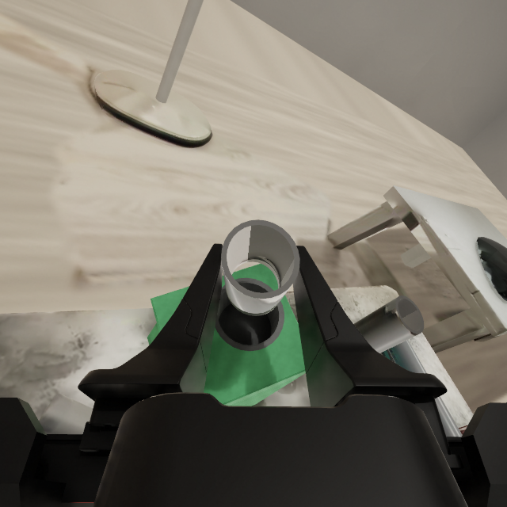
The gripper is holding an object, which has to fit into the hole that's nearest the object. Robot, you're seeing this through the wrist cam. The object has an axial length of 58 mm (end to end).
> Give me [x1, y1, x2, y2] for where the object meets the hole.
[140, 170, 330, 360]
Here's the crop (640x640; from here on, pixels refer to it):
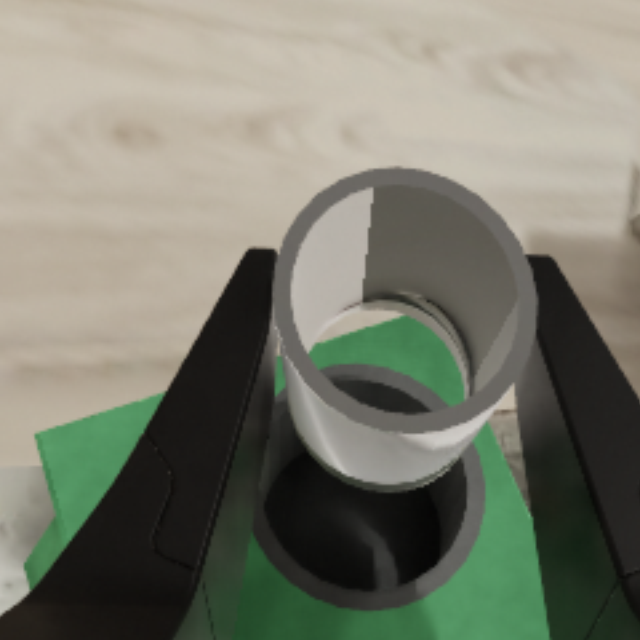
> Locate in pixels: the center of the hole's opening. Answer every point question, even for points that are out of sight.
[363, 481]
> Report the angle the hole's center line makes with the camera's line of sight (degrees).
17°
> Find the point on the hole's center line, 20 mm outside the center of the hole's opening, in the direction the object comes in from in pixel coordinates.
[372, 445]
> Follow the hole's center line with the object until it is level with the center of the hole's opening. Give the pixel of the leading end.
[374, 424]
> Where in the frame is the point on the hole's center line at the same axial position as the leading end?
[370, 452]
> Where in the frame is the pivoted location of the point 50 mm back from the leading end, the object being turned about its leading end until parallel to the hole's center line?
[415, 255]
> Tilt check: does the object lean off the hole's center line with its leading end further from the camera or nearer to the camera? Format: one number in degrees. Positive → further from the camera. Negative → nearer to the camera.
10
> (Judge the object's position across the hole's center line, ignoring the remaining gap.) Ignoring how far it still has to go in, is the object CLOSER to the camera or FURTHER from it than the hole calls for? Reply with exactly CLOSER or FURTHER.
FURTHER
